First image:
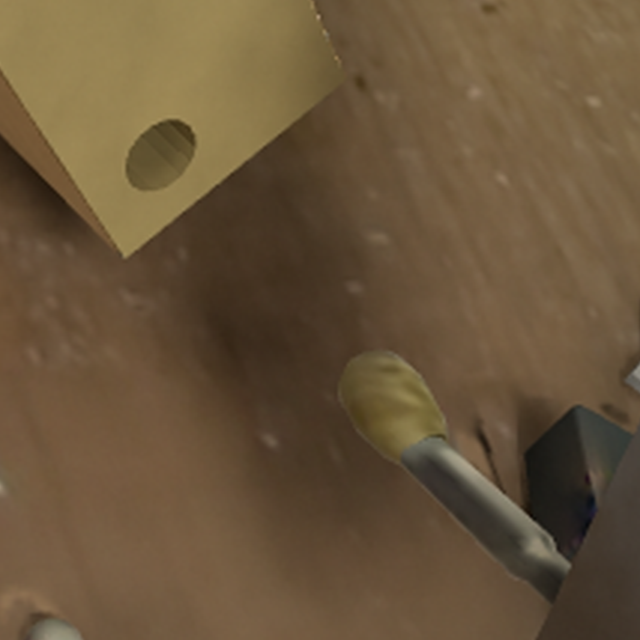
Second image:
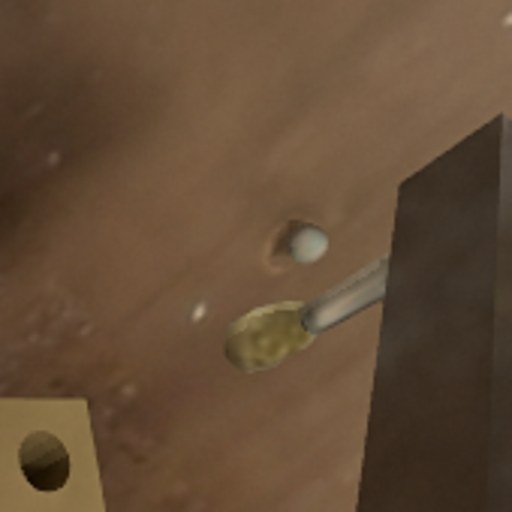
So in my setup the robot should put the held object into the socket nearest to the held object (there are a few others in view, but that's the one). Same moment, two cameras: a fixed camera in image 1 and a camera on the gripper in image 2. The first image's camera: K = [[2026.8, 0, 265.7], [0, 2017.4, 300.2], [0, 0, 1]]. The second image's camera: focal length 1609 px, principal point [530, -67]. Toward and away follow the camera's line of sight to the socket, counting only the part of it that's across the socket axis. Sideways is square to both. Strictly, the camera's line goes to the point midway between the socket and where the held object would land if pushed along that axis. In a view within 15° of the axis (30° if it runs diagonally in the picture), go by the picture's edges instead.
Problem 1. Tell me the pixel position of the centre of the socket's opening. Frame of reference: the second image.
[44, 461]
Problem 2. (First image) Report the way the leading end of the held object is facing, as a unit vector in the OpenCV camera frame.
[-0.56, -0.55, 0.62]
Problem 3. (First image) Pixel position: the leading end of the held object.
[352, 366]
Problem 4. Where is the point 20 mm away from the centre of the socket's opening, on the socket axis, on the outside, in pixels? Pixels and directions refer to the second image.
[170, 388]
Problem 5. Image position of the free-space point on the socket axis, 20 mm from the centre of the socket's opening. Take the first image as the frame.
[305, 291]
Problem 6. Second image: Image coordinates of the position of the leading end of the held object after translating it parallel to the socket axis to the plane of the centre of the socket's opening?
[56, 457]
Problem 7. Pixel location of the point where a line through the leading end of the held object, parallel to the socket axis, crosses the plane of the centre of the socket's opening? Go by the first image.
[147, 171]
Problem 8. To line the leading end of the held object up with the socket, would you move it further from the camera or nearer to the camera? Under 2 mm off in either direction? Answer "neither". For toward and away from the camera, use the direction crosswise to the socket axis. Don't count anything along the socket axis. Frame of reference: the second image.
neither
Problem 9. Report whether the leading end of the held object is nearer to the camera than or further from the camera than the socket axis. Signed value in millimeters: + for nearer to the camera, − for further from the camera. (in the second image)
-1.6
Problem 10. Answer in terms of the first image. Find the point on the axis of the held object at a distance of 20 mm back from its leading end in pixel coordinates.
[533, 540]
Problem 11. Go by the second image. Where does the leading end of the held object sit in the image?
[233, 354]
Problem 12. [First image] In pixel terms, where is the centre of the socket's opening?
[160, 156]
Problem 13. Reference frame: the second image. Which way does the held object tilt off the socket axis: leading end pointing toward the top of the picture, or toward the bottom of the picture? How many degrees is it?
0°
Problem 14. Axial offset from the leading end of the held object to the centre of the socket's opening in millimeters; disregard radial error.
27.7 mm
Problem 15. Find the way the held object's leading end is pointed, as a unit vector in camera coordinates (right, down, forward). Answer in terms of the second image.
[-0.76, 0.51, 0.41]
